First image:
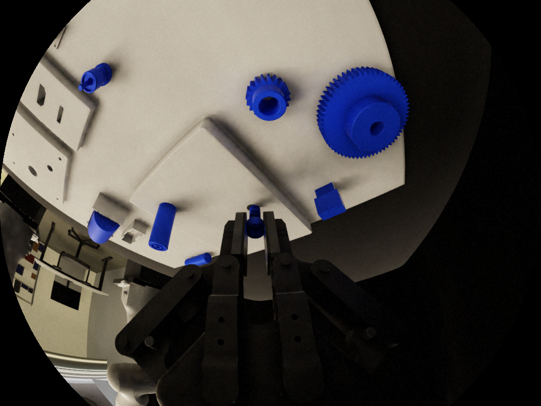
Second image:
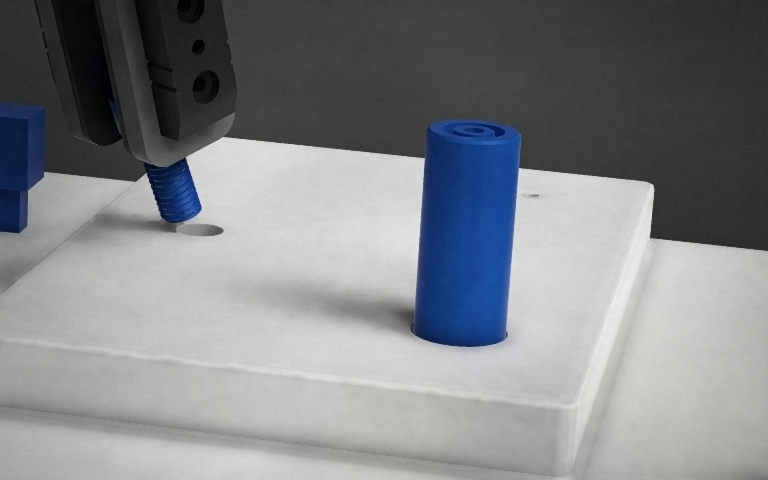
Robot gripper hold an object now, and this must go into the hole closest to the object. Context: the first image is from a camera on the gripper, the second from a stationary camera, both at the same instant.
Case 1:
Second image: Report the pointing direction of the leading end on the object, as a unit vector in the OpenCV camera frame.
[0.23, 0.82, 0.52]
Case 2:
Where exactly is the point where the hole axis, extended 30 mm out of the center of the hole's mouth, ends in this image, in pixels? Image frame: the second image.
(205, 79)
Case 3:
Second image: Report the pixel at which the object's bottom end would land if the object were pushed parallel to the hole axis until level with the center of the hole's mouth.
(180, 229)
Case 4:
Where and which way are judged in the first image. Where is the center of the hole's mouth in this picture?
(252, 207)
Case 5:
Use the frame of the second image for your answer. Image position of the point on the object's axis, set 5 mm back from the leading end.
(174, 190)
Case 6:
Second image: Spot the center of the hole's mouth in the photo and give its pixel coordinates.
(200, 229)
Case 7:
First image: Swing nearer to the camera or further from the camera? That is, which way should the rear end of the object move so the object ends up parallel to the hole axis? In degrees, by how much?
23° further
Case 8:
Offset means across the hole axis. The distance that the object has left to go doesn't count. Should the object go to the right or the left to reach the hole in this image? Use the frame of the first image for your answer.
The left
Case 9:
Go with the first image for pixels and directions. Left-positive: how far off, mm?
-1.8 mm
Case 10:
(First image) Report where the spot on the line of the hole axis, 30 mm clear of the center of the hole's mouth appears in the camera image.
(253, 241)
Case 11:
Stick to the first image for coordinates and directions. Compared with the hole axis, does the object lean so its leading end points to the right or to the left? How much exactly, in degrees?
0°
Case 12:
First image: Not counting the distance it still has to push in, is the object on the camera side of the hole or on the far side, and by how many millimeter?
On the camera side, 3.3 mm.
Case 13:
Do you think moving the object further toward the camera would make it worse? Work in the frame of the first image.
Yes
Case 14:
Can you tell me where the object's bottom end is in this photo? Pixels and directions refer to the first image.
(254, 209)
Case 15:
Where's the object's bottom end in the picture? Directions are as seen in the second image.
(181, 212)
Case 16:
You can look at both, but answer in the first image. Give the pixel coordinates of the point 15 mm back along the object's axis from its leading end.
(255, 219)
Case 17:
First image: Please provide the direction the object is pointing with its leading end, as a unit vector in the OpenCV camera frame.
[-0.08, -0.49, 0.87]
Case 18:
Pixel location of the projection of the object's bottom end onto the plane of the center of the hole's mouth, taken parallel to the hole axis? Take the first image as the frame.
(254, 205)
